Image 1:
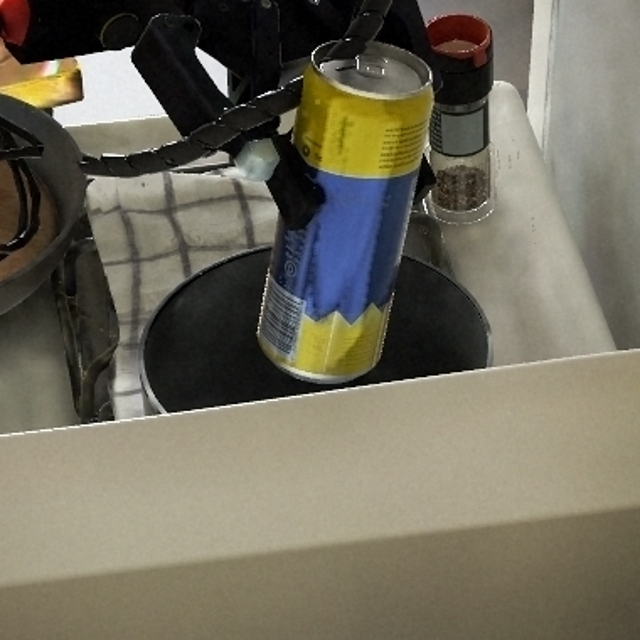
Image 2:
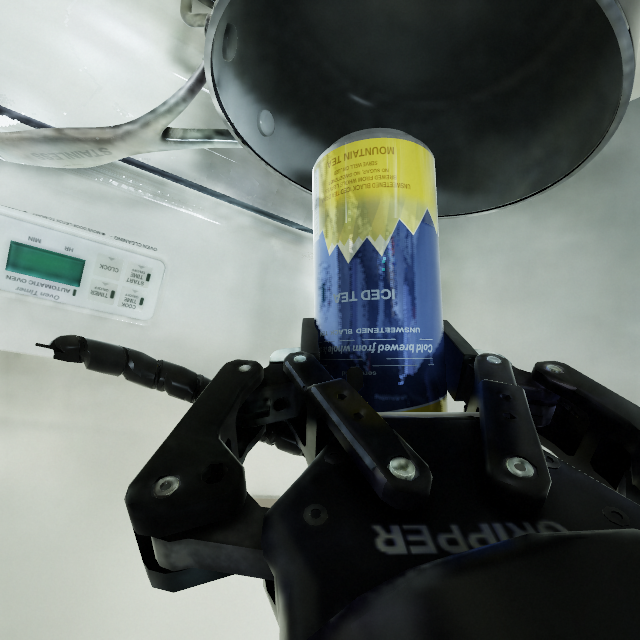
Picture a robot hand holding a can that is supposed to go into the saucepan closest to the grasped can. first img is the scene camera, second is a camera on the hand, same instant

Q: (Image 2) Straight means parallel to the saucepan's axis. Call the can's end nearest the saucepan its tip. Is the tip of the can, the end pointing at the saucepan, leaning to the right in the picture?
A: No

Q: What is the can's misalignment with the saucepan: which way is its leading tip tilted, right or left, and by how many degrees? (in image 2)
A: Left, 13 degrees

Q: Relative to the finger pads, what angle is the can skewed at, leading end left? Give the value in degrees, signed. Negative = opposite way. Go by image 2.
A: 1

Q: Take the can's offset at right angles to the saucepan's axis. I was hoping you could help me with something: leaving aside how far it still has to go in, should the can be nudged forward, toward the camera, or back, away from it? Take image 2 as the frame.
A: forward

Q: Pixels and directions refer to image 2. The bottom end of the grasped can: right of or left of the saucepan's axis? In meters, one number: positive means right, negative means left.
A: -0.0072

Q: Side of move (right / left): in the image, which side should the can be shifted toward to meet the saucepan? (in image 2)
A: Right
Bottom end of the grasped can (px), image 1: (316, 356)
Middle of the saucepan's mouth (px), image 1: (315, 347)
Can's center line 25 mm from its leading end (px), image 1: (325, 310)
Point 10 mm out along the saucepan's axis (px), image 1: (315, 331)
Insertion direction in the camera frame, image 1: [0.02, 0.74, 0.67]
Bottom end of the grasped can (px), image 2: (371, 159)
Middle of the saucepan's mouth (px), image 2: (391, 138)
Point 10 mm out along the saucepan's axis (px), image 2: (387, 159)
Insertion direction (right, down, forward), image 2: [0.22, -0.97, 0.09]
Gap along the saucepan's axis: 0.0054 m
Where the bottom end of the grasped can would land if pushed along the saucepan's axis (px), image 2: (373, 148)
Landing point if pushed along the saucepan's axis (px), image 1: (316, 365)

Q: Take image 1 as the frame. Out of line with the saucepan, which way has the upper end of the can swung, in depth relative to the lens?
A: Away from the lens

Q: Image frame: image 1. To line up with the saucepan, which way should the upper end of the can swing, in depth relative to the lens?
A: Toward the lens
